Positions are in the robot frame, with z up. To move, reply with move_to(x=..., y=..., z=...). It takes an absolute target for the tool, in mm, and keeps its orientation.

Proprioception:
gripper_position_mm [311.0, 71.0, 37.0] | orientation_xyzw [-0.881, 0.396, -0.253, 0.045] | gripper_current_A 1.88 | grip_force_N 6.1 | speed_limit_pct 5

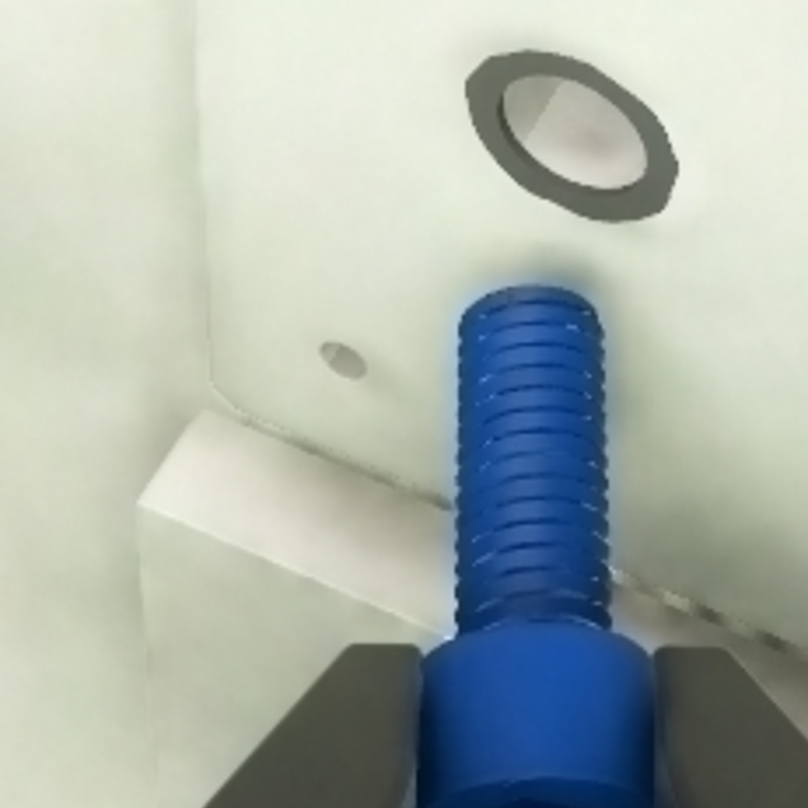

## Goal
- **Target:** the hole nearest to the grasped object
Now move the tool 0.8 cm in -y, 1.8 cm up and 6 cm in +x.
move_to(x=371.0, y=63.0, z=55.0)
